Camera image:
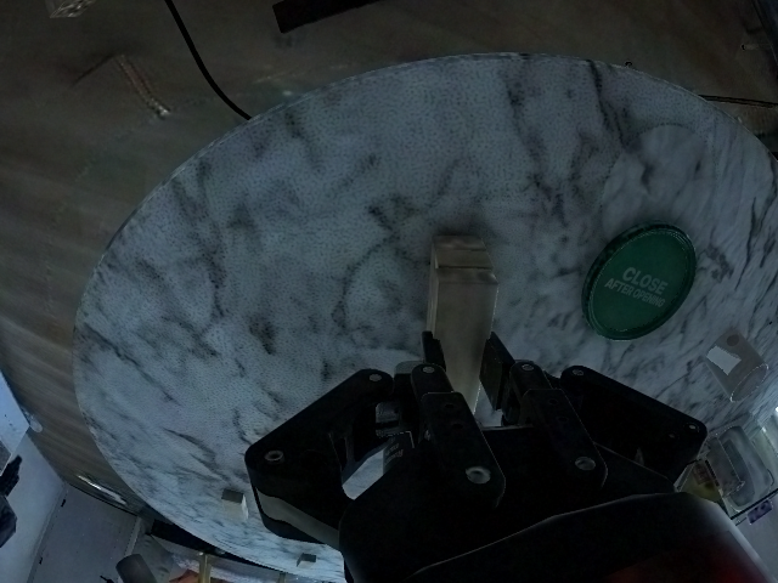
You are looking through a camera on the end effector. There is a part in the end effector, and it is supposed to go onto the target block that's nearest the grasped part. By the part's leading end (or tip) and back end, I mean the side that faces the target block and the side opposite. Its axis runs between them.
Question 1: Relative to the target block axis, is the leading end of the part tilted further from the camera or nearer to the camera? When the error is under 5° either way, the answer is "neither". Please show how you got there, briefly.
If it were straight, the part would be seen about 43° from end-on
It's seen about 36° from end-on
Its back end leans 43 - 36 = 7° nearer to the camera, so its leading end points further from the camera
Answer: further
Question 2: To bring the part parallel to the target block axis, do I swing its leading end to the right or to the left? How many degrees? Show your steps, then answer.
Leading end at [454, 340]
10 mm back along its center line: [458, 352]
If it were straight, that would be at [457, 355]
The difference has a component of 0.6 px to the right
At about 2.17 px/mm, that's 0.6 / 2.17 = 0.3 mm
Its back end leans asin(0.3 / 10) = 2° that way, so its leading end points to the left
Answer: 2° right
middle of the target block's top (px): [458, 332]
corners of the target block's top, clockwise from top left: [437, 265], [495, 265], [472, 382], [427, 384]
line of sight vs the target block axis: 42°
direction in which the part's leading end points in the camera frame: [0.01, -0.45, 0.89]
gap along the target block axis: 5.2 mm
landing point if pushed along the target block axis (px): [453, 333]
